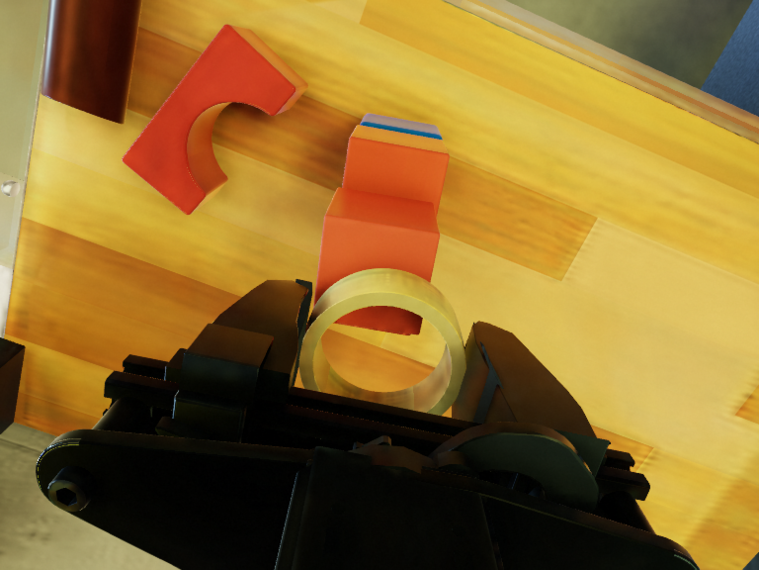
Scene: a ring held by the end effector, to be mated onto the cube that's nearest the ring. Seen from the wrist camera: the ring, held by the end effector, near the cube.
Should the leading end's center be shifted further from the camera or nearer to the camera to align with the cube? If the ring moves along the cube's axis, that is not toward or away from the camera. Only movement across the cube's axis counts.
Nearer

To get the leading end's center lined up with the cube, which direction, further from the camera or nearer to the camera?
Nearer

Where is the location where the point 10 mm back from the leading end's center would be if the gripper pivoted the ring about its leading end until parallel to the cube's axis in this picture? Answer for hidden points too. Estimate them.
(382, 357)

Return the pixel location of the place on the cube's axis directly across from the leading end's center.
(374, 279)

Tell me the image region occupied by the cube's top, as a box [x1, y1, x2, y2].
[311, 214, 441, 337]

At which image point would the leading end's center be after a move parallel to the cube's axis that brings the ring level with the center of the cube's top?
(383, 337)

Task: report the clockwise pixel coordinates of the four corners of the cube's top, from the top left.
(324, 214), (441, 233), (419, 337), (311, 320)

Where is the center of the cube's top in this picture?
(374, 278)

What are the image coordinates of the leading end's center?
(383, 339)

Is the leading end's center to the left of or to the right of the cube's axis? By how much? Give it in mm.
3.5 mm right

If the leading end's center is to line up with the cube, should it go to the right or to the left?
Left

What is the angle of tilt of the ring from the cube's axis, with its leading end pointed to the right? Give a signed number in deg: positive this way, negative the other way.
0

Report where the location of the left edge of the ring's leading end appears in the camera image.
(307, 333)

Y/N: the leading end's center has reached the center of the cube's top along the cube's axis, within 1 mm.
Yes
